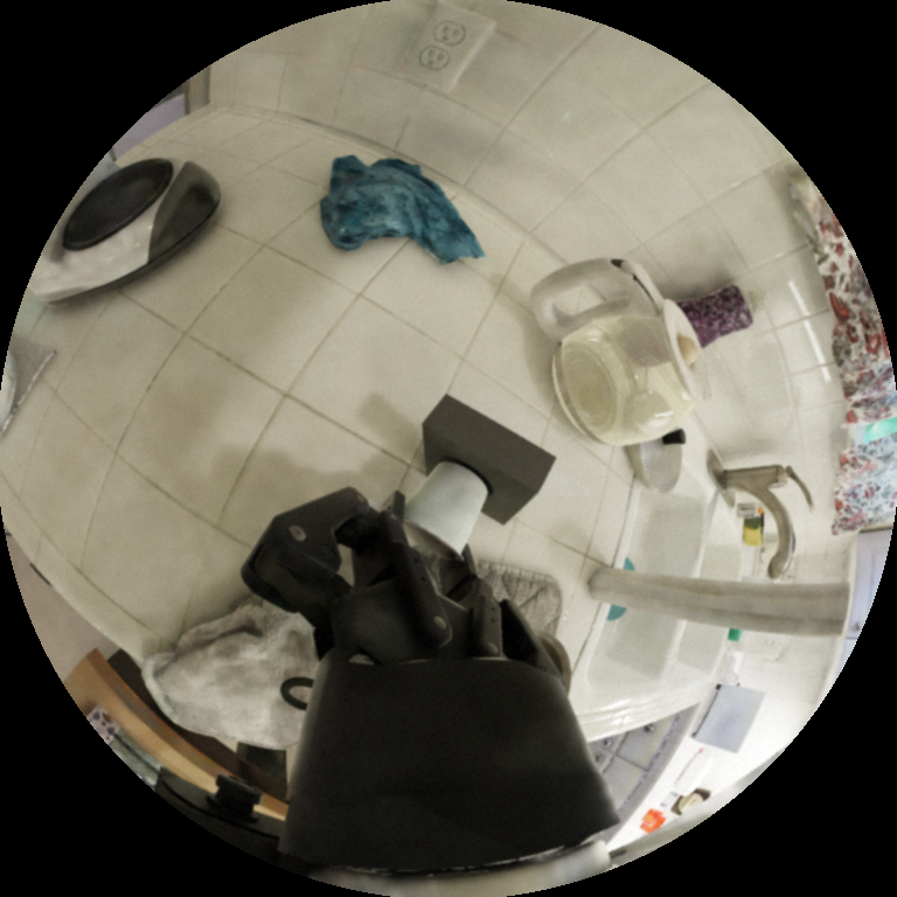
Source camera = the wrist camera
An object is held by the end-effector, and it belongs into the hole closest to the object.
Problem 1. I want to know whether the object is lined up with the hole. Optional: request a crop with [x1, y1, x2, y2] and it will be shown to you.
[410, 430, 540, 560]
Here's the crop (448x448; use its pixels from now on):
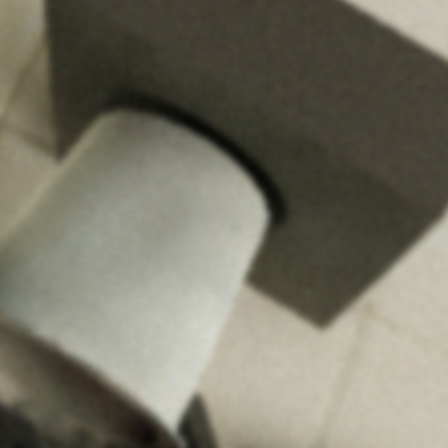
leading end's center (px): (182, 172)
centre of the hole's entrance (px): (190, 161)
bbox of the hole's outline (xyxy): [97, 87, 287, 228]
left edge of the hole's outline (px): (96, 98)
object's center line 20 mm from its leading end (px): (126, 261)
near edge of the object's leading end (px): (206, 135)
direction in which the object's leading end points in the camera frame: [0.50, -0.73, 0.46]
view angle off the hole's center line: 71 degrees
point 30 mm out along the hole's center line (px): (99, 296)
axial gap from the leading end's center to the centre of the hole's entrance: 3 mm
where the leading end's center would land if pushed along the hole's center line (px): (190, 160)
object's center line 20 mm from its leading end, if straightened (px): (122, 262)
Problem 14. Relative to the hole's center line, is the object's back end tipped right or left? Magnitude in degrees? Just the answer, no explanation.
2 degrees right
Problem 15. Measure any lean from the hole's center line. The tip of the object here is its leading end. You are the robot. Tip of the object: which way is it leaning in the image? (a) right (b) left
b
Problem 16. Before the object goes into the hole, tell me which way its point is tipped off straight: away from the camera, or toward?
Away
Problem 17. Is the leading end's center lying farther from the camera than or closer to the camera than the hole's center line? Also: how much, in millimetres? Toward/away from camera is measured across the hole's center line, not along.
Can't tell exactly from this view: somewhere between 2 mm closer and 8 mm farther. I'd look again from closer, or from another side.
